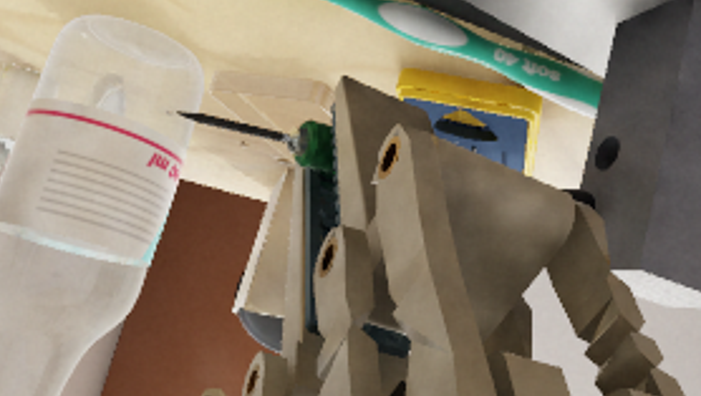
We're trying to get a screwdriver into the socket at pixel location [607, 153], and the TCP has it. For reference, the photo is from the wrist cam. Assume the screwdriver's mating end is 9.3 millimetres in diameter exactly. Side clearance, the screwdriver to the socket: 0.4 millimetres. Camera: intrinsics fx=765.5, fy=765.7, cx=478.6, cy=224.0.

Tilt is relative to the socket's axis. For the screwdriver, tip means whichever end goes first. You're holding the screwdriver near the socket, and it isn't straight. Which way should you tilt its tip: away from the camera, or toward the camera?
toward
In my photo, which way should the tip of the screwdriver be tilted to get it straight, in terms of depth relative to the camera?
Toward the camera
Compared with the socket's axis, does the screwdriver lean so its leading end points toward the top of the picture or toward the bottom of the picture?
Up
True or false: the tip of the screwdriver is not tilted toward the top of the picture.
False
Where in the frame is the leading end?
(584,208)
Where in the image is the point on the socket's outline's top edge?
(614,135)
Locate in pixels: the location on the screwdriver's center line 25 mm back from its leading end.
(516,192)
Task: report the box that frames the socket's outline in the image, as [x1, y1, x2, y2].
[594, 135, 619, 171]
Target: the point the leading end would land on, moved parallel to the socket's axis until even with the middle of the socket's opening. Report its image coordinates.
(591,210)
